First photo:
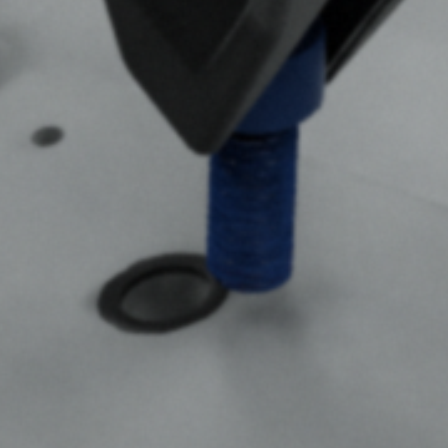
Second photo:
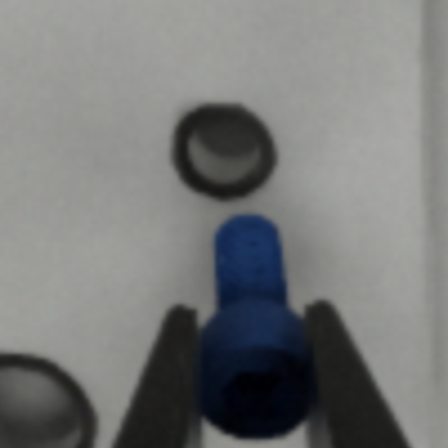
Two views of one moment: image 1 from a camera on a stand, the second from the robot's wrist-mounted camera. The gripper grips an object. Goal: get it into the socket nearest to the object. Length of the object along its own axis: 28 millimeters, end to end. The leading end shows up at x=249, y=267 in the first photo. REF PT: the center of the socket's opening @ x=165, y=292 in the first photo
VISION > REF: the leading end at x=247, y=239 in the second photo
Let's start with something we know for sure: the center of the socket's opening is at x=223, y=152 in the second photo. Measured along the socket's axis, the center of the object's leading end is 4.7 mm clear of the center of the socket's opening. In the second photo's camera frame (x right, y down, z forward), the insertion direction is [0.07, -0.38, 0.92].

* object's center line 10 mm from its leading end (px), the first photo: x=248, y=183
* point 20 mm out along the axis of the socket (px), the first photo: x=125, y=120
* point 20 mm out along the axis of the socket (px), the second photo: x=206, y=215
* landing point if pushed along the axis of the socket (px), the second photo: x=249, y=224
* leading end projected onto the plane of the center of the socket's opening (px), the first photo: x=258, y=308
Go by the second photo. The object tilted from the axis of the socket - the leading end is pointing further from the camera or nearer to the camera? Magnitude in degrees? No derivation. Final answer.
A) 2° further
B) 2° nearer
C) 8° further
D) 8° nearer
D
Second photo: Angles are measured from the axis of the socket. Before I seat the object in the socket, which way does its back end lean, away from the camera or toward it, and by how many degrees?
Away from the camera, by 8 degrees.
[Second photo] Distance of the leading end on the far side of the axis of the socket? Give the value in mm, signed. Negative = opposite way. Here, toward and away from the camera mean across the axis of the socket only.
9
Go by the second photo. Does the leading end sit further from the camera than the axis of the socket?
yes
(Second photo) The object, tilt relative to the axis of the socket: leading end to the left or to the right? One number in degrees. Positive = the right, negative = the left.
-7
